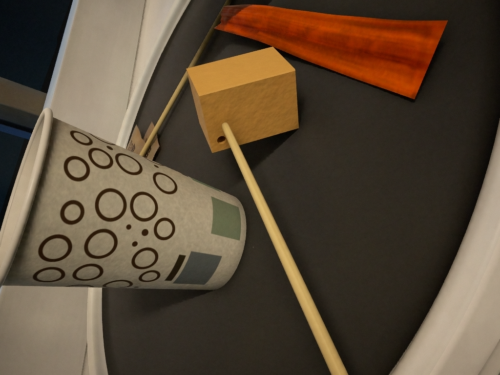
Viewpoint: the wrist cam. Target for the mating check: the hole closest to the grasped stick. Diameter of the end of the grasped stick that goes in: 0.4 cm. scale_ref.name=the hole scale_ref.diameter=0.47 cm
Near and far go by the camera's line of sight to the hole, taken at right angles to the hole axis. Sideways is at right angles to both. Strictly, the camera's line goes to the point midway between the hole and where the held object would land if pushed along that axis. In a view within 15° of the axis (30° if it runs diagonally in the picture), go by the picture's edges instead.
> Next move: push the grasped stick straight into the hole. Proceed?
Not yet. Swing the grasped stick's tail end 10 deg nearer to the camera, pivoting on its leading end. Shift the grasped stick 4.8 mm to the left and 8.9 mm further from the camera. Then push it straight in.
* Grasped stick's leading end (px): (224, 124)
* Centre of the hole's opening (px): (221, 140)
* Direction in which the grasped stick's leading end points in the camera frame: [-0.33, -0.72, 0.62]
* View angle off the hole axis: 34 deg
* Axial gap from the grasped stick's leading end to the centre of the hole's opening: 1.8 mm
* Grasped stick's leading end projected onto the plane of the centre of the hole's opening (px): (223, 122)
